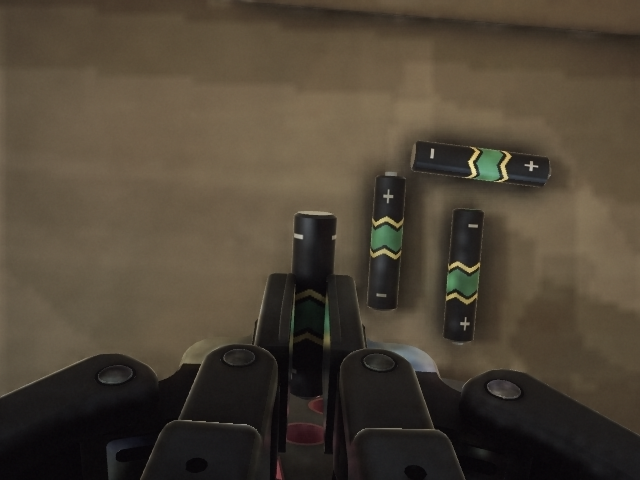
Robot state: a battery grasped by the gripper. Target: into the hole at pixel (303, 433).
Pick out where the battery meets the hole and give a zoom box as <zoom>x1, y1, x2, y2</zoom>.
<zoom>140, 200, 420, 480</zoom>
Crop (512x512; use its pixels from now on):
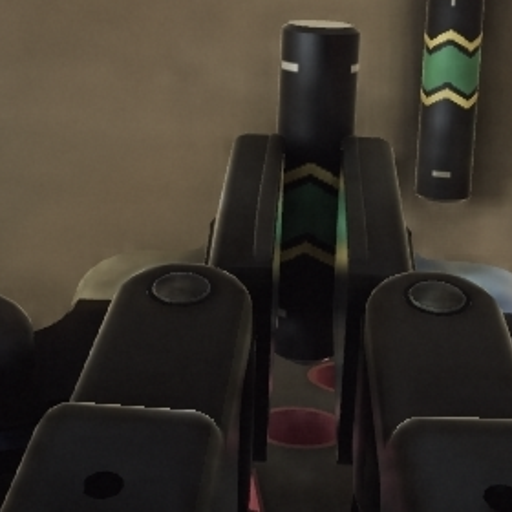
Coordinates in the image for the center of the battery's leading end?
[303, 359]
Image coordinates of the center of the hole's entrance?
[299, 426]
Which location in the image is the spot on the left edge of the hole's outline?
[256, 423]
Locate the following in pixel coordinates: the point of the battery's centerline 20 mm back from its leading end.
[311, 209]
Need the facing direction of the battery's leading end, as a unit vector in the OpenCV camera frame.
[-0.05, 0.99, 0.15]
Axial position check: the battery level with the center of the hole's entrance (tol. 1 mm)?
no
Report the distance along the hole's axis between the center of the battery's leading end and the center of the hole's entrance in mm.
6 mm
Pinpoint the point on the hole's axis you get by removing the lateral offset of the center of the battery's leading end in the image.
[303, 379]
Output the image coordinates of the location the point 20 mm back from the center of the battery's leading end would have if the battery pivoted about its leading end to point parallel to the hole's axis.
[315, 206]
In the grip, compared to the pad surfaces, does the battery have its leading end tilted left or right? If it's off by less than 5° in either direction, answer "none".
none
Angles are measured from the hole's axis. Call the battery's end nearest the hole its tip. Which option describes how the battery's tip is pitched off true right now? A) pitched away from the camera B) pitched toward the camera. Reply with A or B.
A
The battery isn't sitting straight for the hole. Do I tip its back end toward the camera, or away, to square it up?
Away
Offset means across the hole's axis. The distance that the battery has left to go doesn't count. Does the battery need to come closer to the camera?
Yes.
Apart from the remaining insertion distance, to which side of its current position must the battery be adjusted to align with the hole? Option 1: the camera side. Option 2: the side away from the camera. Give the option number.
1
